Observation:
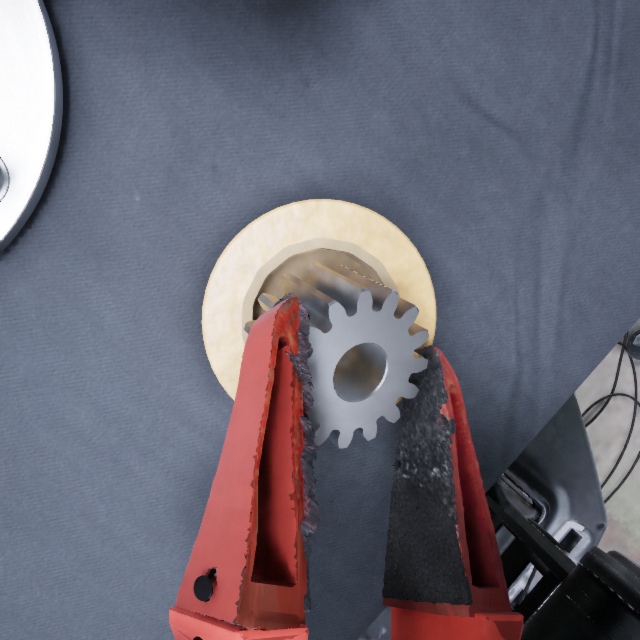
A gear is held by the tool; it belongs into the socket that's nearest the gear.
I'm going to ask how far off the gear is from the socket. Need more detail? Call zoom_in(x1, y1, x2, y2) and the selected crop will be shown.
zoom_in(110, 200, 440, 530)
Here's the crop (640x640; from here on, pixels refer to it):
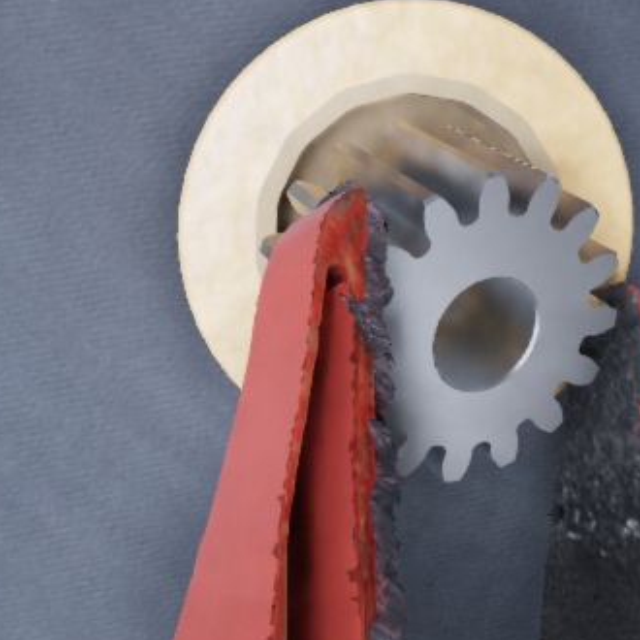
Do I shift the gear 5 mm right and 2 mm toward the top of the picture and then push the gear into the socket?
Not yet. Tilt the gear's tail end 18.5° left and 12.5° toward the top of the picture, pivoting on its leading end. Then make that move, and slide it straight in.
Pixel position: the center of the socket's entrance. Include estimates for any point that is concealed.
[415, 234]
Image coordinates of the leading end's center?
[392, 263]
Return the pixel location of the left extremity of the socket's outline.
[274, 238]
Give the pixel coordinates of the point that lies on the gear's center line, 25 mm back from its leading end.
[486, 334]
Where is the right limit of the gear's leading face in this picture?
[514, 242]
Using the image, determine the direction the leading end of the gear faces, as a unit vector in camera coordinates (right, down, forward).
[-0.48, -0.33, 0.81]
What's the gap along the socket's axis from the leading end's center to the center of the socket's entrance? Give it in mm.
Unclear when looking along the axis: about 2 to 19 mm. A look from the side would help.
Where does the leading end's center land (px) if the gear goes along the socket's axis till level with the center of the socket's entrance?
[380, 250]
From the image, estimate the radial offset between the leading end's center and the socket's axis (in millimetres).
6 mm
